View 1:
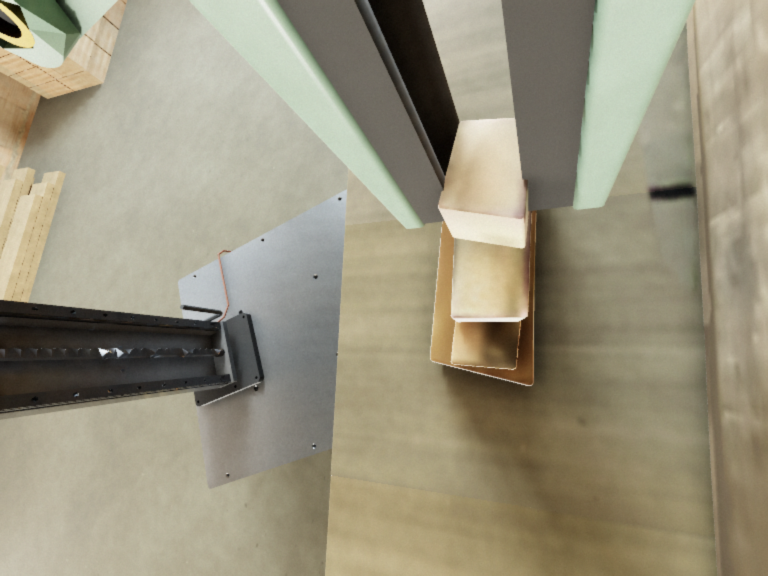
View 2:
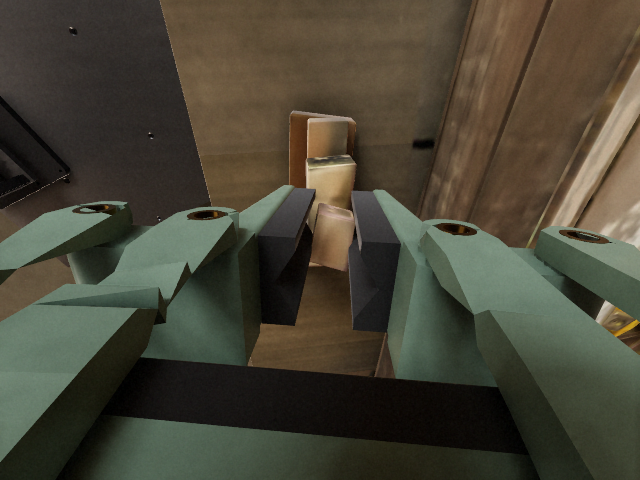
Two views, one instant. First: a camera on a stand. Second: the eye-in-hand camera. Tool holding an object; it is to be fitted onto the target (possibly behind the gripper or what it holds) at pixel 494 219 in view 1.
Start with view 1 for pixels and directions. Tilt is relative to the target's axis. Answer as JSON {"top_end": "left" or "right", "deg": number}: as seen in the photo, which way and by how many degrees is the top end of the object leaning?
{"top_end": "left", "deg": 10}
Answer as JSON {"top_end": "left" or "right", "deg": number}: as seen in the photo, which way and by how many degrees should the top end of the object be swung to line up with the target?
{"top_end": "right", "deg": 10}
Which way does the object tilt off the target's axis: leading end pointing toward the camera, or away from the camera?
toward
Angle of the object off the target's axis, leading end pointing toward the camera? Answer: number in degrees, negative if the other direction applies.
7
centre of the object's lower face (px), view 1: [495, 202]
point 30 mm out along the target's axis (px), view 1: [501, 135]
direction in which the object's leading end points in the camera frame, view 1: [0.46, 0.32, 0.83]
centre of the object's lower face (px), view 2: [332, 230]
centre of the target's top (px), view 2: [329, 220]
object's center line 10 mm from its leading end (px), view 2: [331, 241]
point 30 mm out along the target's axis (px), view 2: [342, 262]
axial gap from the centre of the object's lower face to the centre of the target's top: 8.7 mm
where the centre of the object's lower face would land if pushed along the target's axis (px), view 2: [329, 220]
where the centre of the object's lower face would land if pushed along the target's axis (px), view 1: [494, 219]
